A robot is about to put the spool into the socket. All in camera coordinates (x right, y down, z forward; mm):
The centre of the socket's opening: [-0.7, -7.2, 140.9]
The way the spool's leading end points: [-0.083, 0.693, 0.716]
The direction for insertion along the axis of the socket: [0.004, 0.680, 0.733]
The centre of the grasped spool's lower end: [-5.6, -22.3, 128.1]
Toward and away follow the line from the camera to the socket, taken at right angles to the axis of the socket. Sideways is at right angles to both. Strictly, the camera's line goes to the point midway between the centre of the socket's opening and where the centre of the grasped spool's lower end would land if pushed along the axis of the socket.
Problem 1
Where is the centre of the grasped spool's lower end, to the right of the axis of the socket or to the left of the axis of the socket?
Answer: left
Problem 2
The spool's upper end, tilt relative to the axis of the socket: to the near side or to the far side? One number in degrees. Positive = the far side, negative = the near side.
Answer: 1.1
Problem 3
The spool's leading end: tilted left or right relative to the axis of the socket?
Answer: left
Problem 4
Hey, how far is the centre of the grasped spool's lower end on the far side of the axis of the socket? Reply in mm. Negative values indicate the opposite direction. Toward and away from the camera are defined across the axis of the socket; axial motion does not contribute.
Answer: 2.6
